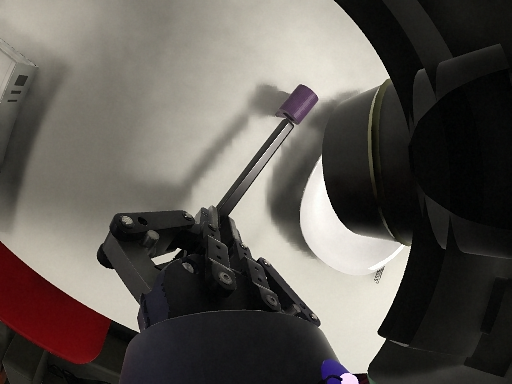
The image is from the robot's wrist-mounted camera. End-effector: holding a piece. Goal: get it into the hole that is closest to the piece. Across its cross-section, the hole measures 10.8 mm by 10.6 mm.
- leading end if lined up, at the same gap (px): [285, 120]
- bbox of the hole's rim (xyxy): [282, 112, 295, 120]
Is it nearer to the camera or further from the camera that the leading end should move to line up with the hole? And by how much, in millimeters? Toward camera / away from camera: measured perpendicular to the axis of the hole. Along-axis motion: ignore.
Can't tell exactly from this view: somewhere between 5.0 mm further and 22.0 mm further. A closer look or another angle would help.
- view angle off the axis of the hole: 77°
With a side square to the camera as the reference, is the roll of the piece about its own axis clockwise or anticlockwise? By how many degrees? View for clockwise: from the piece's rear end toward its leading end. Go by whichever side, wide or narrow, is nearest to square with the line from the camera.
Unclear from this view: somewhere between 35° clockwise and 5° anticlockwise. I'd look again from closer, or from another side.
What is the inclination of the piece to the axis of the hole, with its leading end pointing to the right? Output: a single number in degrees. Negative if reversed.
-1
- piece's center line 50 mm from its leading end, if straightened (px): [252, 167]
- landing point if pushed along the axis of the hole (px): [293, 117]
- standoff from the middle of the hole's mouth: 4.1 mm
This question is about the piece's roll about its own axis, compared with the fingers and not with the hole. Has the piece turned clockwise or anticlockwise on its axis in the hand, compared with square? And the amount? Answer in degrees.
Can't tell exactly from this view: somewhere between 40° clockwise and 0°. I'd look again from closer, or from another side.
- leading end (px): [290, 121]
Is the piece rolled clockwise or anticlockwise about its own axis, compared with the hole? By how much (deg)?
Unclear from this view: somewhere between 26° clockwise and 15° anticlockwise. A closer look or another angle would help.
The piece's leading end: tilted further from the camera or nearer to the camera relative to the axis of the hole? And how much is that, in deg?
further, 3°
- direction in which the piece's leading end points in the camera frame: [0.61, -0.79, -0.06]
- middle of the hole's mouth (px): [288, 116]
